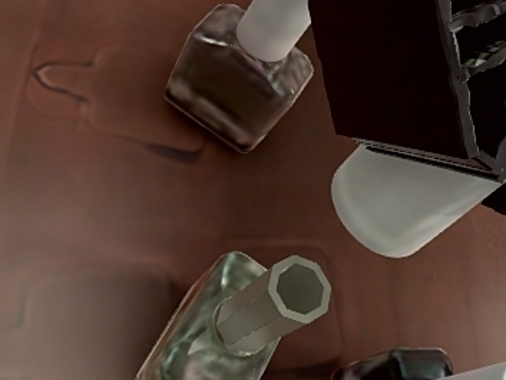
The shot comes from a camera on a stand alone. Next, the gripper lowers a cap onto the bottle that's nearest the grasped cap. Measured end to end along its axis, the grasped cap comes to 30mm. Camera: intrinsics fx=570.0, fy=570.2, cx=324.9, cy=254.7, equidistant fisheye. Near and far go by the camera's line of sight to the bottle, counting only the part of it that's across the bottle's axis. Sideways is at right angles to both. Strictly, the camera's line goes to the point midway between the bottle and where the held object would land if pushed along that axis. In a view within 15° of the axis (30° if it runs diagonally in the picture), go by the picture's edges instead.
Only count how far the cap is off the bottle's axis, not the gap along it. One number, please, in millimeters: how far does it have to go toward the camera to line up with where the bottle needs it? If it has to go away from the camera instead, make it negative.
+4.3 mm

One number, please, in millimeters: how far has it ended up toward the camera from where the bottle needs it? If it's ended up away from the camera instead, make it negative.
-4.3 mm

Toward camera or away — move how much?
4.3 mm toward the camera.

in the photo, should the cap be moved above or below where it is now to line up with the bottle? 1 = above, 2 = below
2

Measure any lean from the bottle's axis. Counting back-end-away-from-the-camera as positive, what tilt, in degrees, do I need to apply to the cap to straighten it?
-4.8 degrees

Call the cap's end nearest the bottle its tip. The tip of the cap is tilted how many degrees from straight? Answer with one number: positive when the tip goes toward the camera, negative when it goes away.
+4.8°

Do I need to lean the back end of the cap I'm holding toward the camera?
Yes.

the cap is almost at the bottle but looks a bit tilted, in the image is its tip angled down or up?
its tip is angled down.

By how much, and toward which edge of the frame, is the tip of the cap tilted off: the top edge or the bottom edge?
5.4° toward the bottom edge
